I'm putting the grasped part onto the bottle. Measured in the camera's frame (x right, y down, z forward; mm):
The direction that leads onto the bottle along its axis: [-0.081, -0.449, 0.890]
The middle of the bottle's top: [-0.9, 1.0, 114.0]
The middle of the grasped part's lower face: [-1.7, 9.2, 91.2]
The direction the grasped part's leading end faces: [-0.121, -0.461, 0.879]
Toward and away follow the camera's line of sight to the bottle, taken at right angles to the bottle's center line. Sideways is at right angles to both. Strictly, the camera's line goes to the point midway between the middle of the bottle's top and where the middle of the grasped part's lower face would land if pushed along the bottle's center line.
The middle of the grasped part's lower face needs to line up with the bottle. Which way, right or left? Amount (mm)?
Right, 2.3 mm

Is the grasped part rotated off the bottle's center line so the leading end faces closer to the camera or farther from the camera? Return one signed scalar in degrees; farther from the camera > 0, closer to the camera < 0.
-1

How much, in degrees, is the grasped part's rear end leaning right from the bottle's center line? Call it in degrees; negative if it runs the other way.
2

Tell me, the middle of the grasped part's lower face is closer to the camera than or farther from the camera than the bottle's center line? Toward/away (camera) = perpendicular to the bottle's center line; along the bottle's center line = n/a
Closer
